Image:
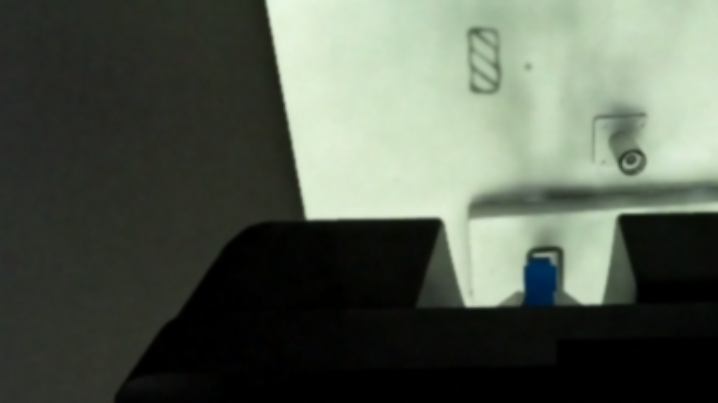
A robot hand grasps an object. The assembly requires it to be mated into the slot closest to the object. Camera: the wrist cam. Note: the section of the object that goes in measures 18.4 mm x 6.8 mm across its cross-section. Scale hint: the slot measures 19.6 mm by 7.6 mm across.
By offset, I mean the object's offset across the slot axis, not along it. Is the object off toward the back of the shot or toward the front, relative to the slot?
Toward the front
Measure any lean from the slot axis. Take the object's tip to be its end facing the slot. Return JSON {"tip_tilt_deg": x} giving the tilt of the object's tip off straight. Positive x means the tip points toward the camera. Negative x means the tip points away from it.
{"tip_tilt_deg": -13.9}
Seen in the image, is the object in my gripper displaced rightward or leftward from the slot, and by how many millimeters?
Leftward, 2.1 mm
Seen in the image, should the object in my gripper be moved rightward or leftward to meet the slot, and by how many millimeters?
Rightward, 2.1 mm
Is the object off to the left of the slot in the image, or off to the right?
It's off to the left.
